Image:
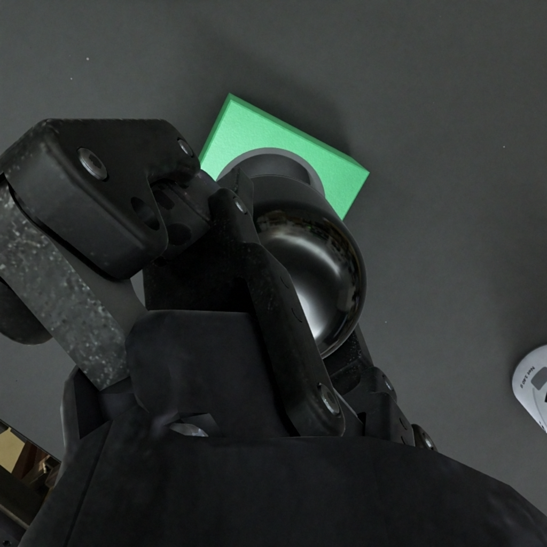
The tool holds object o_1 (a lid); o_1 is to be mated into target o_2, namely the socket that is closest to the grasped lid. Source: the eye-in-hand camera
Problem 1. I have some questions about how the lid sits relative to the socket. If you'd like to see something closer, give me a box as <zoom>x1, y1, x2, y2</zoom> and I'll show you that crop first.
<zoom>80, 30, 420, 370</zoom>
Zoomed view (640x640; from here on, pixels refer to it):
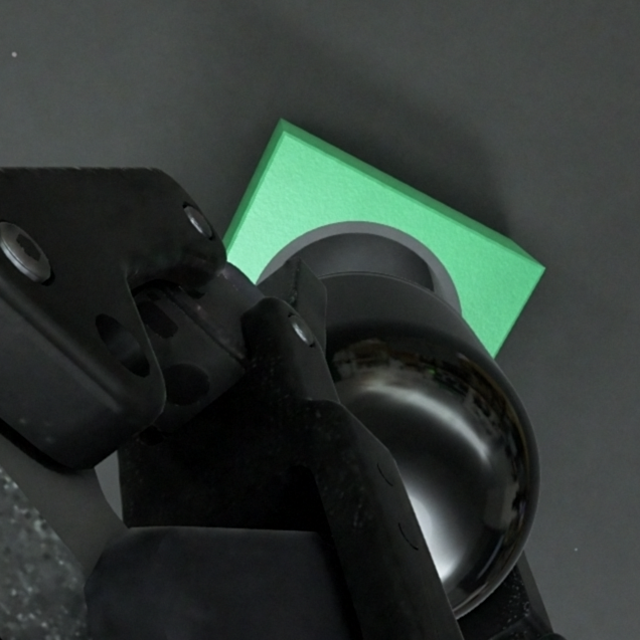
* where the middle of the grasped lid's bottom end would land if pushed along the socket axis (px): [324, 293]
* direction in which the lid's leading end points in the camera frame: [-0.10, -0.37, 0.93]

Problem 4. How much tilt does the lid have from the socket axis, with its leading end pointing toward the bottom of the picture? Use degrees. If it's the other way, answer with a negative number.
0
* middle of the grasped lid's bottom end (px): [354, 411]
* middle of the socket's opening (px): [354, 330]
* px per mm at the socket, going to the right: 3.6
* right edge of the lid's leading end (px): [494, 406]

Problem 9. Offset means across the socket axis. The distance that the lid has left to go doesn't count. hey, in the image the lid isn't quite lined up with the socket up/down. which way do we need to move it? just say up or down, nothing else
down

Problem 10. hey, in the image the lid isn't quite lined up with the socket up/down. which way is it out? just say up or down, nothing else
up
